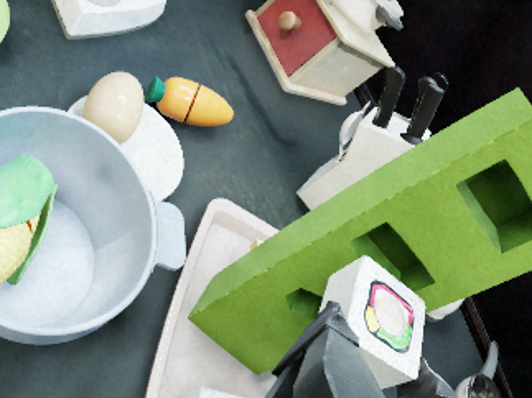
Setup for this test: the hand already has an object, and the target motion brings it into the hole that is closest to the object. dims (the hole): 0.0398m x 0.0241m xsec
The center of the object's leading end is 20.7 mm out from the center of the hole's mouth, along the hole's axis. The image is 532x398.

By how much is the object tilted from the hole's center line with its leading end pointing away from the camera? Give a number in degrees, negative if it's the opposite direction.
-8
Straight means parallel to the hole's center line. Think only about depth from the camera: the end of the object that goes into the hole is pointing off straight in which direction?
Toward the camera
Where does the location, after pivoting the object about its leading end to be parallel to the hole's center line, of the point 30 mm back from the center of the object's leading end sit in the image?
(367, 343)
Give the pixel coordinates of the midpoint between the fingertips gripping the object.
(375, 334)
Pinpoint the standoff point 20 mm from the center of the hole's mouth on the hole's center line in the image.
(386, 293)
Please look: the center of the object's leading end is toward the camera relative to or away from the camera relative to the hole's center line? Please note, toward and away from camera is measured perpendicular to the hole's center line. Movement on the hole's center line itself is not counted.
toward
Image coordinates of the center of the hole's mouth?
(392, 263)
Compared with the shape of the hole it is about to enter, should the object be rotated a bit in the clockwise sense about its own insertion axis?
Yes
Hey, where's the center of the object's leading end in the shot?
(379, 287)
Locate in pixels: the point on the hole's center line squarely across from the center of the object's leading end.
(386, 294)
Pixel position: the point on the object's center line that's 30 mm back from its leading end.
(366, 349)
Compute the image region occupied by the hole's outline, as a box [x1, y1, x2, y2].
[345, 220, 437, 299]
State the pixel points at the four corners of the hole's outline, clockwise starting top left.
(345, 244), (388, 220), (437, 282), (395, 299)
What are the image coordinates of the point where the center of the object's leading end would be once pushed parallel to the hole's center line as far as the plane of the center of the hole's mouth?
(385, 256)
